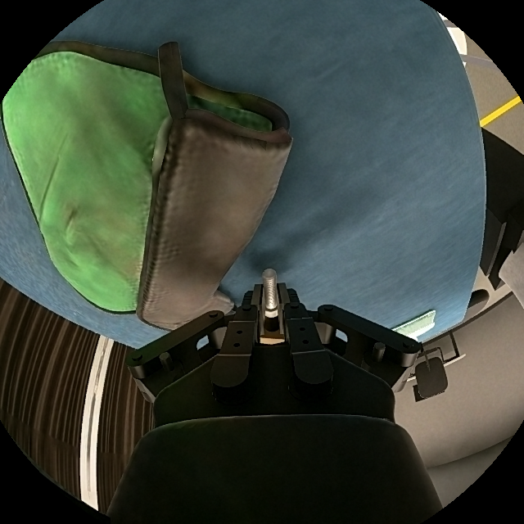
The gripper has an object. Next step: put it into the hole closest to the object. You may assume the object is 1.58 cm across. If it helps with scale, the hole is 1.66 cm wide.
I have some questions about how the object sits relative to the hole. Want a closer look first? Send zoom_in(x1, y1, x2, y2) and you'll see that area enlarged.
zoom_in(220, 260, 320, 360)
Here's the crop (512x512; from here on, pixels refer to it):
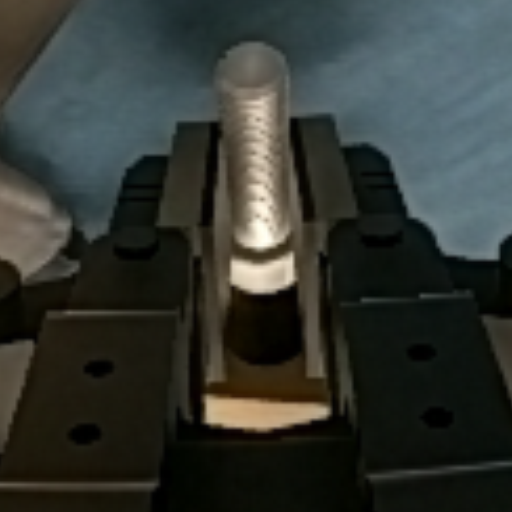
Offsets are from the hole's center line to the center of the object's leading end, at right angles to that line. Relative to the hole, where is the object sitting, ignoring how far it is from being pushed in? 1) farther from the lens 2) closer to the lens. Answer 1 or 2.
1
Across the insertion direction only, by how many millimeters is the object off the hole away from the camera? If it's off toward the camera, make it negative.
+10.6 mm
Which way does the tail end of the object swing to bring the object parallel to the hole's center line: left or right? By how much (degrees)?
Left, 8.9°
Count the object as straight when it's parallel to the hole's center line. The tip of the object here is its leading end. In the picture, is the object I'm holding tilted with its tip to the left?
Yes
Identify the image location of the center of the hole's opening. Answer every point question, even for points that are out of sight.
(268, 318)
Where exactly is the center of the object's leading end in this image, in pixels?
(262, 254)
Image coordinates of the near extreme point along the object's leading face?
(278, 293)
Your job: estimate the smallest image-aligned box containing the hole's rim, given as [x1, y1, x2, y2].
[218, 273, 319, 366]
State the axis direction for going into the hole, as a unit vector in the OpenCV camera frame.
[0.21, 0.63, 0.75]
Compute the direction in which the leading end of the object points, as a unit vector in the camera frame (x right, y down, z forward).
[0.06, 0.68, 0.73]
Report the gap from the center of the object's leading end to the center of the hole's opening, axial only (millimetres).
2.3 mm
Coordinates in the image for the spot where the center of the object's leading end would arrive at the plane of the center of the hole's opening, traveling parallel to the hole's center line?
(264, 260)
